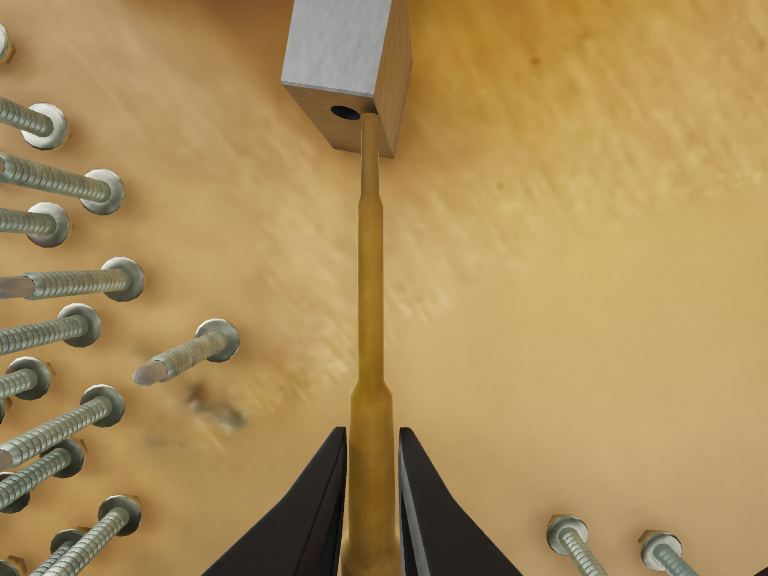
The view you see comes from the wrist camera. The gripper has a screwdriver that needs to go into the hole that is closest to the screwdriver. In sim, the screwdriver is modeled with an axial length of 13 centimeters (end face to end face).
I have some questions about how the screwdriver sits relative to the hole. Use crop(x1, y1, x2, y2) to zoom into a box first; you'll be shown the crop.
crop(300, 40, 510, 250)
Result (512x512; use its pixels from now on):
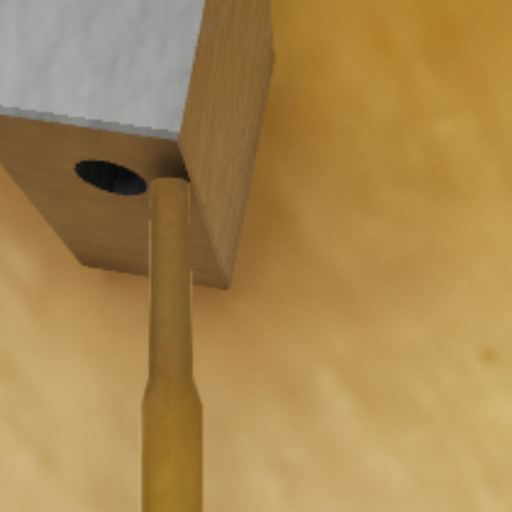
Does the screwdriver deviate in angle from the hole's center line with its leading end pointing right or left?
Left
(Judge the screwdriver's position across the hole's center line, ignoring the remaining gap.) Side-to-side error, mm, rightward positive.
5.3 mm
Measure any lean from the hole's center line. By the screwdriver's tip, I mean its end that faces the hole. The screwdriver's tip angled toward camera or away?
toward
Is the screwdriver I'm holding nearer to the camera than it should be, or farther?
It's nearer than it should be.
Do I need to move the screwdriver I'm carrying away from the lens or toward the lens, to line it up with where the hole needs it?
I need to move it away from the lens.
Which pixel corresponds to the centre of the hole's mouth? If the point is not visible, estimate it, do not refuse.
(111, 178)
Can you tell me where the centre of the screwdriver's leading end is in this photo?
(169, 183)
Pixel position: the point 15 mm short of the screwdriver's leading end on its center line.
(170, 356)
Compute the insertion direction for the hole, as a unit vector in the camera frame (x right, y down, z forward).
[0.20, -0.98, -0.07]
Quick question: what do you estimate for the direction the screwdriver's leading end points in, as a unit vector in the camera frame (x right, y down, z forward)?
[0.00, -0.98, -0.18]
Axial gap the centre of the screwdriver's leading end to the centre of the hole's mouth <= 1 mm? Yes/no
Yes
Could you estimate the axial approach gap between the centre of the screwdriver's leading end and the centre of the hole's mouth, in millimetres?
0.7
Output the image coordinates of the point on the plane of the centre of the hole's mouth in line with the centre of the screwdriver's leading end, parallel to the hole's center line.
(171, 176)
